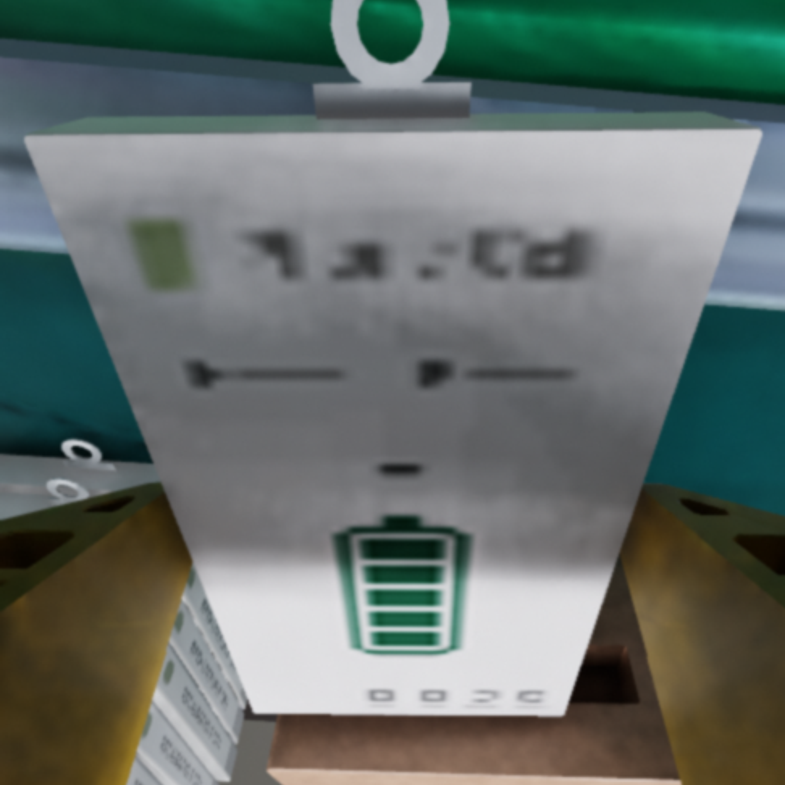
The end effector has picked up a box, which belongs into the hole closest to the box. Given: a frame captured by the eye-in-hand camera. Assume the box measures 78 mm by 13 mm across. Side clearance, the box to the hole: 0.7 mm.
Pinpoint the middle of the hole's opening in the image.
(482, 671)
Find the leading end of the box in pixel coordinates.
(408, 689)
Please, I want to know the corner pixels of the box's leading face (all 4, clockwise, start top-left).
(265, 663), (553, 664), (564, 717), (252, 714)
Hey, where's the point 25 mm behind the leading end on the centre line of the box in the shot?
(407, 636)
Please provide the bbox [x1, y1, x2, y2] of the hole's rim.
[336, 643, 640, 703]
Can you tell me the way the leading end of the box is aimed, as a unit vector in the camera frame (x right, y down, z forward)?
[0.01, 0.82, 0.57]
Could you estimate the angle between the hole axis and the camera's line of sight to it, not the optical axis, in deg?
19°
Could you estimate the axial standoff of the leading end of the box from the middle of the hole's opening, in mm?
5.6 mm
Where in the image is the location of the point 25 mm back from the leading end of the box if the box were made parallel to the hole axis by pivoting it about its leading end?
(398, 651)
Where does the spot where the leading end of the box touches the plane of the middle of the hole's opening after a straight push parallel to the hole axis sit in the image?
(410, 696)
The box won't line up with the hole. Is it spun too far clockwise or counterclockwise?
It's spun 2° too far counterclockwise.
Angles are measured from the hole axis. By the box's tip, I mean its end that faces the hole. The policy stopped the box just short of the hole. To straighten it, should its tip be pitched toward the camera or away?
Its tip should be pitched away from the camera.
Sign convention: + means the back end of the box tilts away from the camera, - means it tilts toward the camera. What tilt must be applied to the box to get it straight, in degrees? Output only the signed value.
-7
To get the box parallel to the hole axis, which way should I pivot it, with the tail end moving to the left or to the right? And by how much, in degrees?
Left, 5°
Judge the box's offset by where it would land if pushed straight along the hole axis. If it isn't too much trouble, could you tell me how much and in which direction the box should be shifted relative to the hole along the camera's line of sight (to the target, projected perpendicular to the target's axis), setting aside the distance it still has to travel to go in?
3.7 mm away from the camera
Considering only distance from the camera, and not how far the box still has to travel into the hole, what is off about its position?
It is too close to the camera
